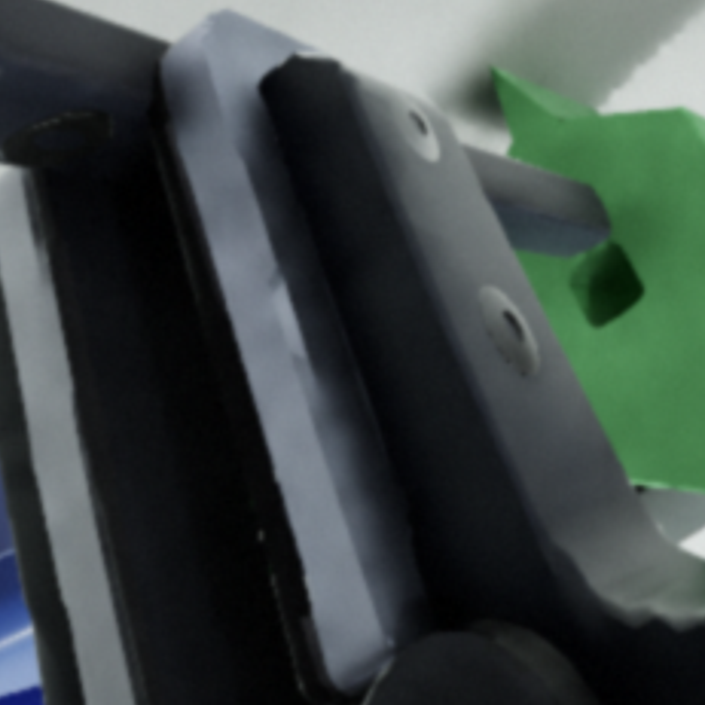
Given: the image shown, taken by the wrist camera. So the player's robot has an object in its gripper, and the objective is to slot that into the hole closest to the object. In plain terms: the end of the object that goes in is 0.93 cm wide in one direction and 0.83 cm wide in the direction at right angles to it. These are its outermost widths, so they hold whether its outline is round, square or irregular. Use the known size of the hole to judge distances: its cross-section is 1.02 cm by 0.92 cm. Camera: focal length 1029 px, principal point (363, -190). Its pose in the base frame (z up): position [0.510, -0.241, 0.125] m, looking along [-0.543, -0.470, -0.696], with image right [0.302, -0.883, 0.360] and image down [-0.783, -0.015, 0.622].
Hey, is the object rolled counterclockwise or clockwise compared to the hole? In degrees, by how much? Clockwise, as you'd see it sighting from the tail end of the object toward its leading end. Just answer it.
clockwise, 6°
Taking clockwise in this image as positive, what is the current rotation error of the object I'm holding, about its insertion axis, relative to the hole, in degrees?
+6°
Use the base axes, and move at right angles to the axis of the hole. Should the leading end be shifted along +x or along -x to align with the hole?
-x
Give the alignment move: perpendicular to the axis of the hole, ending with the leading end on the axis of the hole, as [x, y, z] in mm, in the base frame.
[-3.8, 2.2, 6.1]
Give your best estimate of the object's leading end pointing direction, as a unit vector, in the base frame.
[-0.57, -0.82, -0.09]
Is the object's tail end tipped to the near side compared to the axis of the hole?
yes
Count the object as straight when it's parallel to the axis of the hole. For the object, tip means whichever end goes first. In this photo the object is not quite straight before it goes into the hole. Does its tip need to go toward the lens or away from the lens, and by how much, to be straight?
Toward the lens, 7°
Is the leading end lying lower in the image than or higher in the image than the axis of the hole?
higher
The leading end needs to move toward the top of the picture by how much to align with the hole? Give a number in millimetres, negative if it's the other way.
-7.5
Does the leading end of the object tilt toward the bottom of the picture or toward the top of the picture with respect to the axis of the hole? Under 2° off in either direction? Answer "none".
none
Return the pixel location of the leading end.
(582, 222)
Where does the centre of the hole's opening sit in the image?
(604, 284)
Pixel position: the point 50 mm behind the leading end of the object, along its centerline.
(414, 176)
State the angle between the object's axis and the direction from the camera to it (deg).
21°
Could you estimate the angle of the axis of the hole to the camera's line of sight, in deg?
27°
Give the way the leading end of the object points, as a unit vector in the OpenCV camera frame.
[0.52, 0.40, 0.75]
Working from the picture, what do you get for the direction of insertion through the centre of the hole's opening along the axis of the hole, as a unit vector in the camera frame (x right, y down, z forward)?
[0.62, 0.40, 0.68]
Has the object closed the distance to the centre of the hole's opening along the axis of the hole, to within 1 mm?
no
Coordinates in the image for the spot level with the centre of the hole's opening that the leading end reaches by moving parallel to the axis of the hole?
(605, 228)
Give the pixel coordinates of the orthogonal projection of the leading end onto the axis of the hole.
(580, 279)
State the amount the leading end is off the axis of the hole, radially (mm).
7.5 mm
